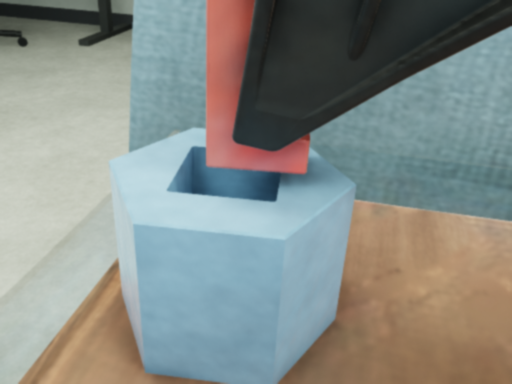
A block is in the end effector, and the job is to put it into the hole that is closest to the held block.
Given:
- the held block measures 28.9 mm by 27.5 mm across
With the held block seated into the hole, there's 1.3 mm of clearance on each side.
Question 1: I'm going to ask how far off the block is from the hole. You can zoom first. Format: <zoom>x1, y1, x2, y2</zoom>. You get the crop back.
<zoom>90, 50, 360, 320</zoom>
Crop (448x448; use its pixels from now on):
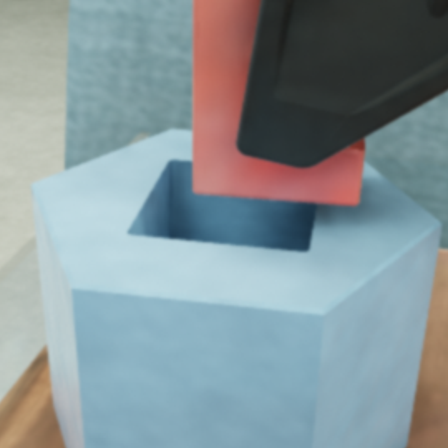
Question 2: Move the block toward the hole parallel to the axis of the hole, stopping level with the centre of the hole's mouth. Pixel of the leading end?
[278, 195]
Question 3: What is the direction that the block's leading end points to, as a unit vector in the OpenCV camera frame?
[-0.05, 0.88, 0.48]
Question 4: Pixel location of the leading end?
[280, 166]
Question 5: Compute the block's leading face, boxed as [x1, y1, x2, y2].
[191, 131, 359, 208]
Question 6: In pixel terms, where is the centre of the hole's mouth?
[232, 201]
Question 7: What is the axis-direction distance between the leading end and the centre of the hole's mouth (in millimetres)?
6 mm
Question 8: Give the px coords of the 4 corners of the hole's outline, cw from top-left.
[169, 159], [322, 173], [309, 252], [125, 234]
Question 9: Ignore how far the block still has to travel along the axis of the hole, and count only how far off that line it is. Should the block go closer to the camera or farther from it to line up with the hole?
Closer
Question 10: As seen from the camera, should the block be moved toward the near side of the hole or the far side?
near
